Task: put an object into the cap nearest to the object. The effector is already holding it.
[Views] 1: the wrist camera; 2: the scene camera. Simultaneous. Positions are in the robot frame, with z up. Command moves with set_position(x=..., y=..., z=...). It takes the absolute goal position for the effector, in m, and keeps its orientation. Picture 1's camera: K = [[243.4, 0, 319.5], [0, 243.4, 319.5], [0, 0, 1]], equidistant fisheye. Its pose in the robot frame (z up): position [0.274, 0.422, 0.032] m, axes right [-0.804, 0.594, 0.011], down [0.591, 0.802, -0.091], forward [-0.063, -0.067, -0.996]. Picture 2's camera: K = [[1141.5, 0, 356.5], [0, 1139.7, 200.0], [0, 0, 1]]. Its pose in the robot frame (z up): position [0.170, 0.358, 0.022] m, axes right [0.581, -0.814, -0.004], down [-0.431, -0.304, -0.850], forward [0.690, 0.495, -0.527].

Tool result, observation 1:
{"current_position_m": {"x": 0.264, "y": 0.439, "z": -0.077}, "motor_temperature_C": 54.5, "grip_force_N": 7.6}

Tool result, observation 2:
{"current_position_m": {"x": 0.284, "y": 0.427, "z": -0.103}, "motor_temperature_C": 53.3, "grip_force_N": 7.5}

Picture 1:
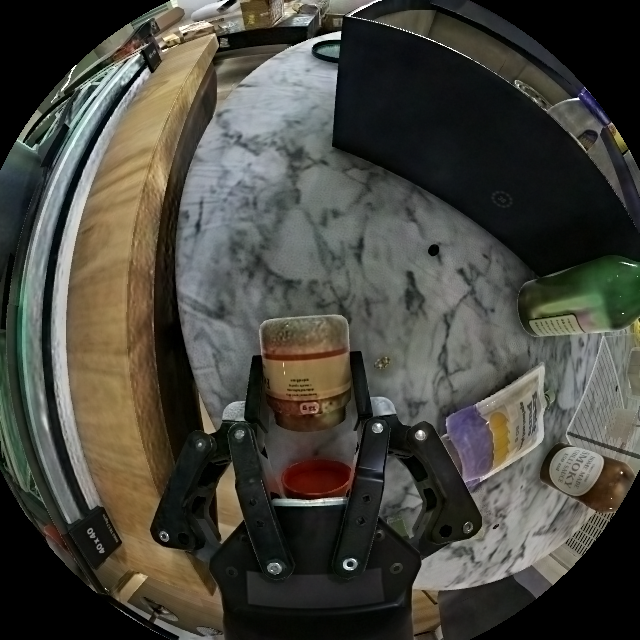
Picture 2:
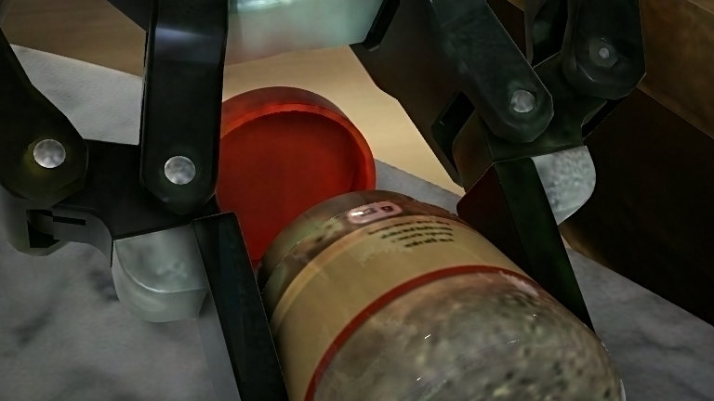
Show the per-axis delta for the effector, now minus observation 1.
{"x": 0.020, "y": -0.012, "z": -0.026}

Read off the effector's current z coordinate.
-0.103 m

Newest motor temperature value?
53.3 C
